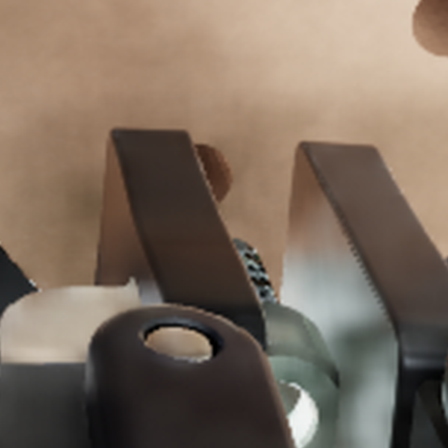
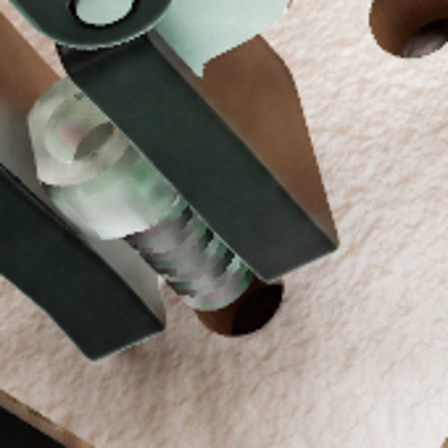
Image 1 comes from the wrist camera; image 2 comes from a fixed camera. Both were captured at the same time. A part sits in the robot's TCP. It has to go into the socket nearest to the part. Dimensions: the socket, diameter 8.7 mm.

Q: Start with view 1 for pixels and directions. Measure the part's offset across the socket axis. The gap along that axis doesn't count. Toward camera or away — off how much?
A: 2.6 mm away from the camera.

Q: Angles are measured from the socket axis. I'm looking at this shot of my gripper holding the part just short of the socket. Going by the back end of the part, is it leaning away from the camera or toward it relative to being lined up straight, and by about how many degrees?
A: Toward the camera, 14°

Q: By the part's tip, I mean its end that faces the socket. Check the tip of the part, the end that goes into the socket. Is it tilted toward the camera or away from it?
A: Away from it

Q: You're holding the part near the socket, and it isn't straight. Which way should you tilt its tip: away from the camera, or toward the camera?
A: toward
